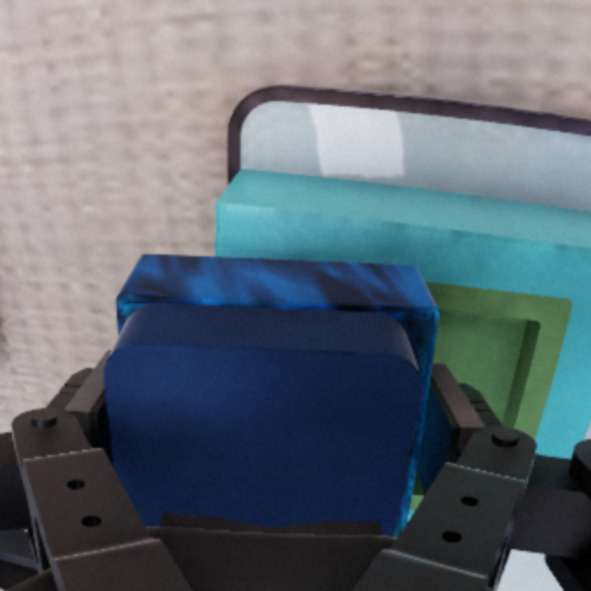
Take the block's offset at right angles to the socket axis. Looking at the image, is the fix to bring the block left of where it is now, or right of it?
The fix is to bring it right.

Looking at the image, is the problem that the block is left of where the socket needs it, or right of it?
It's left of it.

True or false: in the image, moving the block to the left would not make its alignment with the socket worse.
False

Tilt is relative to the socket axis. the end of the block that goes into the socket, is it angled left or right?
left

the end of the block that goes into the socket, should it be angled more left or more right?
right

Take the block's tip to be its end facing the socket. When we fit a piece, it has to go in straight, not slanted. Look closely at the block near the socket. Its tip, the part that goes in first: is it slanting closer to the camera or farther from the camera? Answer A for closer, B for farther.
B

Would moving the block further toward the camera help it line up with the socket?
No

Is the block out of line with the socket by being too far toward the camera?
Yes

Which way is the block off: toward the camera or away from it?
Toward the camera, 17.7 mm.
